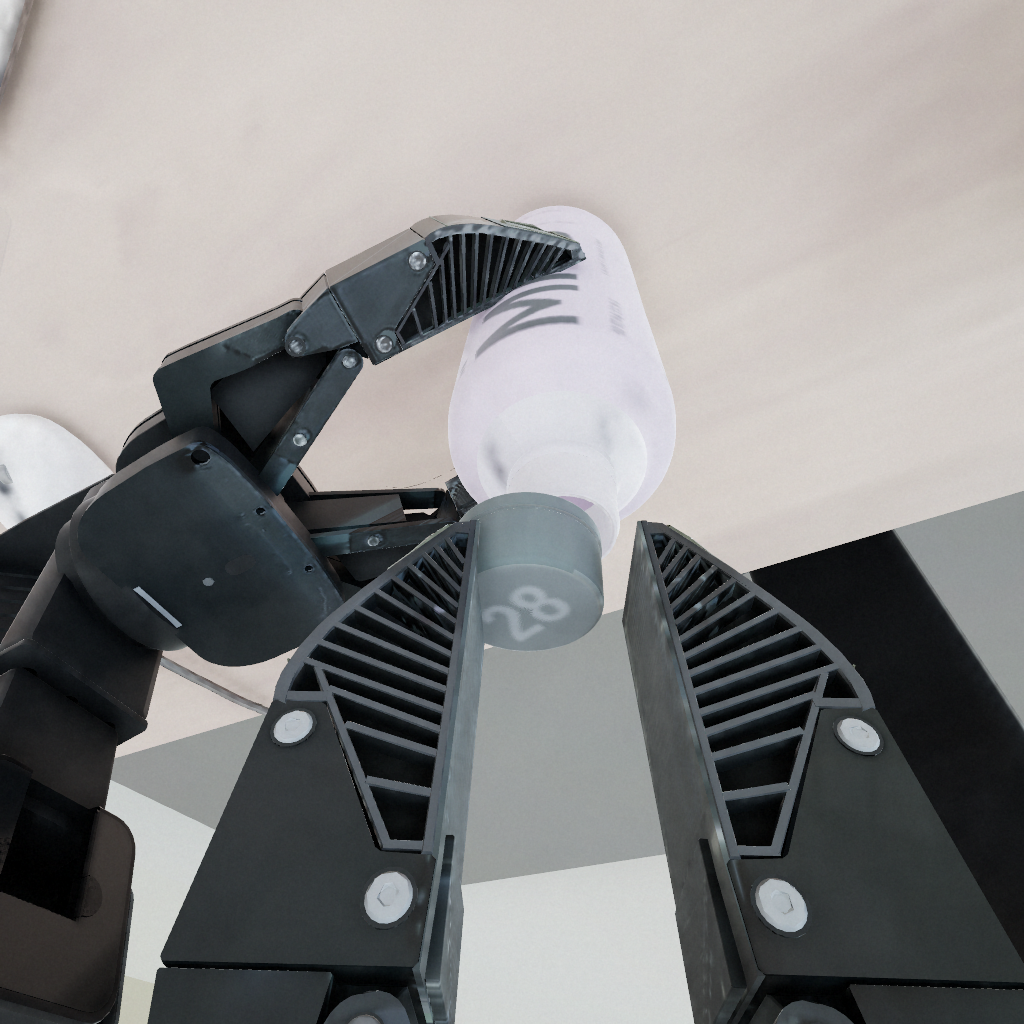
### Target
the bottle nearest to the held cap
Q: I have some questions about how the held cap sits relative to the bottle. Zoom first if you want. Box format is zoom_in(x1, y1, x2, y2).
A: zoom_in(360, 350, 710, 700)
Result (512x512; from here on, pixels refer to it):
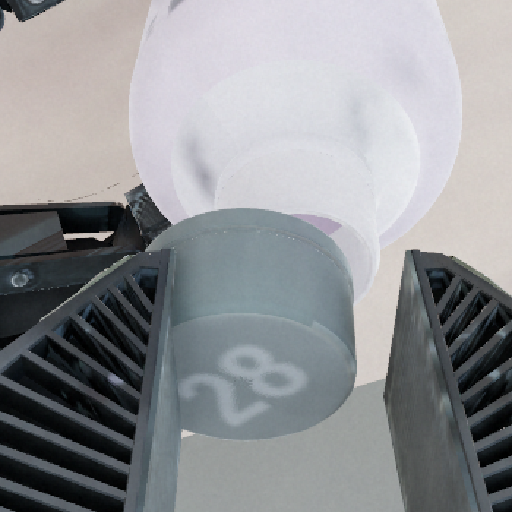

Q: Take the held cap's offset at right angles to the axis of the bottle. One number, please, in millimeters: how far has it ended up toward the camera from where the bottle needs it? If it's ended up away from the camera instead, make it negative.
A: +4.1 mm

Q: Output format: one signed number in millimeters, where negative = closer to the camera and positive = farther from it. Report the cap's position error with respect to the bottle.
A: -4.1

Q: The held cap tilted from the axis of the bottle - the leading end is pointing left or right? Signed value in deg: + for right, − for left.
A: -1.1

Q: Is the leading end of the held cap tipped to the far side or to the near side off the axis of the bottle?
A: near side

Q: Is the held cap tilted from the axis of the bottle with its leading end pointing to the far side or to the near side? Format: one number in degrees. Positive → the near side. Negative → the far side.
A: +4.8

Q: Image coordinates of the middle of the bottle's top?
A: (296, 269)

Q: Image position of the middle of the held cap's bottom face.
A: (243, 284)

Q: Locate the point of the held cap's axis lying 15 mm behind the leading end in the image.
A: (242, 369)

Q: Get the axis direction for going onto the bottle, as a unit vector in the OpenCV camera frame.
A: [0.05, -0.64, 0.76]

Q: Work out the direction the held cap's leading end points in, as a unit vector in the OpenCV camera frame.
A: [0.03, -0.71, 0.71]

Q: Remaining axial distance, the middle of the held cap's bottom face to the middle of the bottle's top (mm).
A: 7.6 mm

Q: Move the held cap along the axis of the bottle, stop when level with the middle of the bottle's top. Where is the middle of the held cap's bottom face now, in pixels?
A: (245, 249)

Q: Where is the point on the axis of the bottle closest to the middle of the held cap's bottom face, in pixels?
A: (297, 305)
